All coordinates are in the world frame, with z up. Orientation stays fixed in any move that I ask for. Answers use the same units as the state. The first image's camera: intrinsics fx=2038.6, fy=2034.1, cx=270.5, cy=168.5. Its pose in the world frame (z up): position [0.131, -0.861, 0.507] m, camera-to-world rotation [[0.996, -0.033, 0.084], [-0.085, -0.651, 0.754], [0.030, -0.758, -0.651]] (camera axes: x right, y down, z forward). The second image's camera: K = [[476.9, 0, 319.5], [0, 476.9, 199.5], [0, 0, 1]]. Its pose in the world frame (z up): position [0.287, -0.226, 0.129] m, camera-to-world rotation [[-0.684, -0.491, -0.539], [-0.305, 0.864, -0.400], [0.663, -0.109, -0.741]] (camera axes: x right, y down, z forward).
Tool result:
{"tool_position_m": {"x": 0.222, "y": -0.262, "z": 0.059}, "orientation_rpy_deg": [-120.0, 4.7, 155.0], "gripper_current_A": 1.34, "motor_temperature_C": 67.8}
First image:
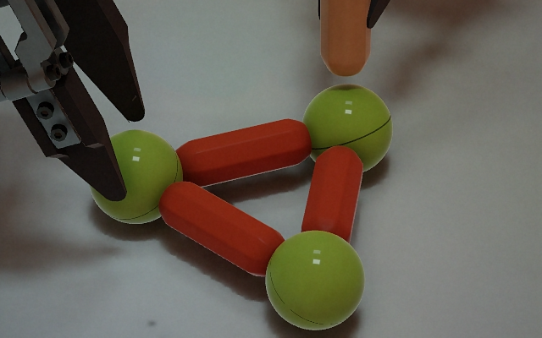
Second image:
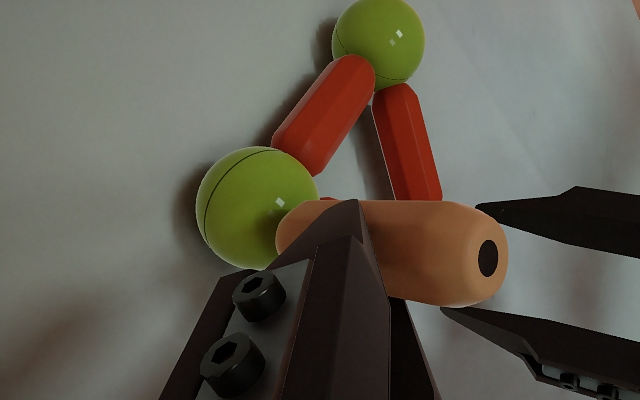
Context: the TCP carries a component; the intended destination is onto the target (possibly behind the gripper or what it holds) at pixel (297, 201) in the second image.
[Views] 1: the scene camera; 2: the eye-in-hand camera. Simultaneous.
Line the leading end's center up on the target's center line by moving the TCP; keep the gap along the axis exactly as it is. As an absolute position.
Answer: {"x": 0.223, "y": -0.272, "z": 0.059}
